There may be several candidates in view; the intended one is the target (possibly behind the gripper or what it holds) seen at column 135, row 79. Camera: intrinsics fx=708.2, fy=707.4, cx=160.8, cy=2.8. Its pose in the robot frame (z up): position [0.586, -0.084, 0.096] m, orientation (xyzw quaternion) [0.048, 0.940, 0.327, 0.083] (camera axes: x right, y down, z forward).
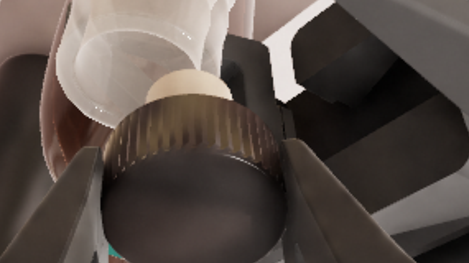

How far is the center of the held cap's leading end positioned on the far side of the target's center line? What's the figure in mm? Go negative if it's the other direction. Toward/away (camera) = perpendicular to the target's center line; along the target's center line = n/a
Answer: +0.1
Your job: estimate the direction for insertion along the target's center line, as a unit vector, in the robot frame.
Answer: [0.00, 0.00, -1.00]
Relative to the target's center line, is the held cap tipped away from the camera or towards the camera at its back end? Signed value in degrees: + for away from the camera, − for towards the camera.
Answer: -8
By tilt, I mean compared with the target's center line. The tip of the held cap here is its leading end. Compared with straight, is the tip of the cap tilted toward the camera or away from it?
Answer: The tip is tilted 8° away from the camera.
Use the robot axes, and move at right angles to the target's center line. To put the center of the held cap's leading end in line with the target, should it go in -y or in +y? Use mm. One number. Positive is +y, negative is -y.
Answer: -2.7
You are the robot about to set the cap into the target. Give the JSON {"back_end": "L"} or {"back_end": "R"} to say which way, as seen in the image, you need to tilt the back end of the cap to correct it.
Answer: {"back_end": "L"}
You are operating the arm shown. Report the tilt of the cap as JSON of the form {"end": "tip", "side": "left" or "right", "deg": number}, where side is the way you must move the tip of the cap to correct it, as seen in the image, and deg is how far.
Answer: {"end": "tip", "side": "right", "deg": 6}
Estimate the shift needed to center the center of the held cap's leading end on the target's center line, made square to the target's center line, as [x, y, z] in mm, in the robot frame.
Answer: [9.7, -2.7, 0.0]
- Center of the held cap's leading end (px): (188, 100)
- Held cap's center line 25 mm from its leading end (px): (193, 208)
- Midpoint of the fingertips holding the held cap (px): (191, 172)
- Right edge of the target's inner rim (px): (198, 90)
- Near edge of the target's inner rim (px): (141, 33)
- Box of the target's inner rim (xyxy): [73, 32, 198, 122]
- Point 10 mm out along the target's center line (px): (126, 121)
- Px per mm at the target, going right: 5.5
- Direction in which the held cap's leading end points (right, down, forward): [0.01, -0.52, 0.85]
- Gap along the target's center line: 2.7 mm
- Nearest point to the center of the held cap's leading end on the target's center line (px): (133, 90)
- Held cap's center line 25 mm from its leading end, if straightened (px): (173, 221)
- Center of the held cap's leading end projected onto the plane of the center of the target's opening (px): (190, 89)
